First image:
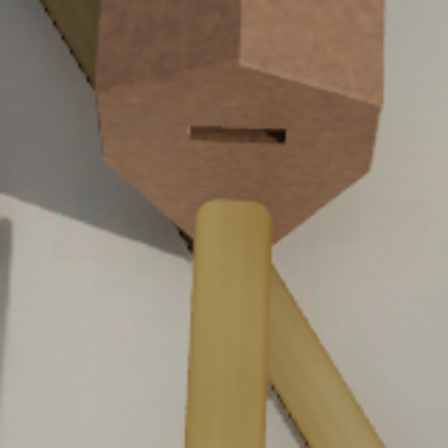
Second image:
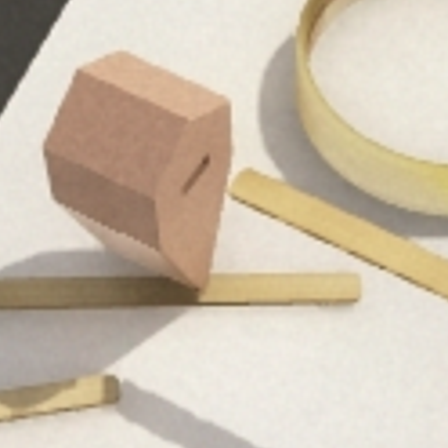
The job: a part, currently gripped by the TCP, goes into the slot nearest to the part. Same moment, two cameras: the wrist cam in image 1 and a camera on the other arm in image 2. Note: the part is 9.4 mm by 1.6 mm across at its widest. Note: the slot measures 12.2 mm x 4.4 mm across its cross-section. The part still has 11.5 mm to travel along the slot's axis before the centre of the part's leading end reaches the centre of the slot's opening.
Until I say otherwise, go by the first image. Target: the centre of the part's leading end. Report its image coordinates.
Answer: (234, 203)
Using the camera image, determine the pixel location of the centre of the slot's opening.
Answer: (237, 135)
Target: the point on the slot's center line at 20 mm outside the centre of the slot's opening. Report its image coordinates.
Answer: (231, 283)
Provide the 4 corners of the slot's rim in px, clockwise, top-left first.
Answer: (189, 126), (286, 129), (284, 144), (189, 140)
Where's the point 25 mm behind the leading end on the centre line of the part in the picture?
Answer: (226, 398)
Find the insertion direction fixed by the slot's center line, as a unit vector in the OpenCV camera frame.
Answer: [0.06, -0.93, 0.37]
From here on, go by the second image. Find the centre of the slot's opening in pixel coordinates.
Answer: (195, 175)
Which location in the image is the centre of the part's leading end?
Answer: (234, 180)
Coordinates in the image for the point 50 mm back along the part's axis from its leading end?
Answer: (415, 264)
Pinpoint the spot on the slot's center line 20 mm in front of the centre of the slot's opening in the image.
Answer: (264, 208)
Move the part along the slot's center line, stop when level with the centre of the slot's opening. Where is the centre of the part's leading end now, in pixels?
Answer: (194, 161)
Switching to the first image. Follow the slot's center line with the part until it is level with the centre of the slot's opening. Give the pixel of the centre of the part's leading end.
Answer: (238, 117)
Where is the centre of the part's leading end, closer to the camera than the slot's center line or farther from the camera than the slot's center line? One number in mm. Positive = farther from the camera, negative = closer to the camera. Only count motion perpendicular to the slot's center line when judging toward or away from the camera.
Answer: -5
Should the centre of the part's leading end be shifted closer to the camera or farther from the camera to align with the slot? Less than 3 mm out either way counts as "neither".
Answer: Farther
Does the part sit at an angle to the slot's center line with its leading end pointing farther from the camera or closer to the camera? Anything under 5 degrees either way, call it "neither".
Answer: neither
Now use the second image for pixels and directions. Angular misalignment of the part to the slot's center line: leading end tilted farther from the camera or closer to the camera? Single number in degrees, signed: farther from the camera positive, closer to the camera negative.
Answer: 0
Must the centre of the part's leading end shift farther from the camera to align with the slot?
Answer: Yes
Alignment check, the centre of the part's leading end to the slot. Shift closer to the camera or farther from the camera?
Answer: Farther
